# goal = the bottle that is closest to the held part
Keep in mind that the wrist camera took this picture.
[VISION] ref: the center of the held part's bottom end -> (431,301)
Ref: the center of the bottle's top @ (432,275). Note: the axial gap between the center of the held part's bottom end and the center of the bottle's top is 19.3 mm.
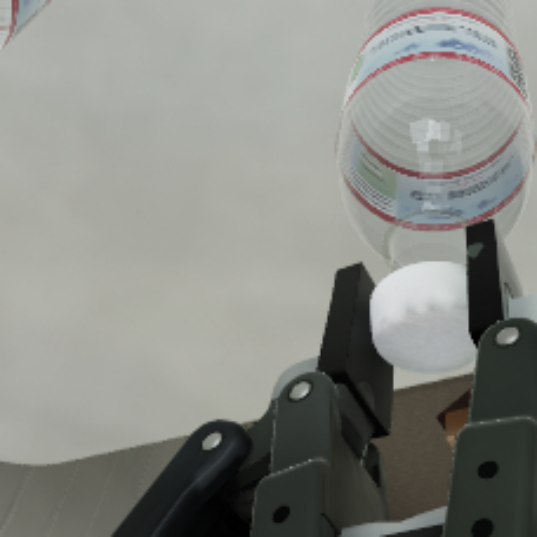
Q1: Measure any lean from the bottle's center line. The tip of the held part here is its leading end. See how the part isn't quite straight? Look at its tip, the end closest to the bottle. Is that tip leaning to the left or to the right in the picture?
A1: Left
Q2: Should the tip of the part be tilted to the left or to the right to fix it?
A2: The tip should be tilted to the right.
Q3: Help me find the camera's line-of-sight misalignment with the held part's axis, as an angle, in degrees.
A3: 50
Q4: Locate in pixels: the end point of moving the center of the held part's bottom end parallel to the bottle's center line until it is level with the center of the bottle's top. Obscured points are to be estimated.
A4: (431,248)
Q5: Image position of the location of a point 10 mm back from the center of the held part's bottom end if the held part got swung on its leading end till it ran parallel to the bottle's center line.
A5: (431,333)
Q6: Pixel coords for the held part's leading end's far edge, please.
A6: (430,338)
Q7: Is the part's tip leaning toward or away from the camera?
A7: It's leaning toward the camera.
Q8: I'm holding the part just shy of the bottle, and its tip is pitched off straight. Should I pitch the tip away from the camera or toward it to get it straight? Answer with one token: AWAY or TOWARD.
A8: AWAY
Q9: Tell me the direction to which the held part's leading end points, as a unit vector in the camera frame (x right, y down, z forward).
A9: [-0.03, -0.77, 0.64]
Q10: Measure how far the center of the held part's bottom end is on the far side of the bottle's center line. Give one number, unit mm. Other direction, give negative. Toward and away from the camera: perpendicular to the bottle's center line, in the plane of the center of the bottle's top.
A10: -9
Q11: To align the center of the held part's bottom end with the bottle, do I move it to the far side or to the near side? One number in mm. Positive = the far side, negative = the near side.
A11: +9
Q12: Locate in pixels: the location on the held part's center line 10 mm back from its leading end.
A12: (434,336)
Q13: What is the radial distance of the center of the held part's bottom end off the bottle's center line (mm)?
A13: 9
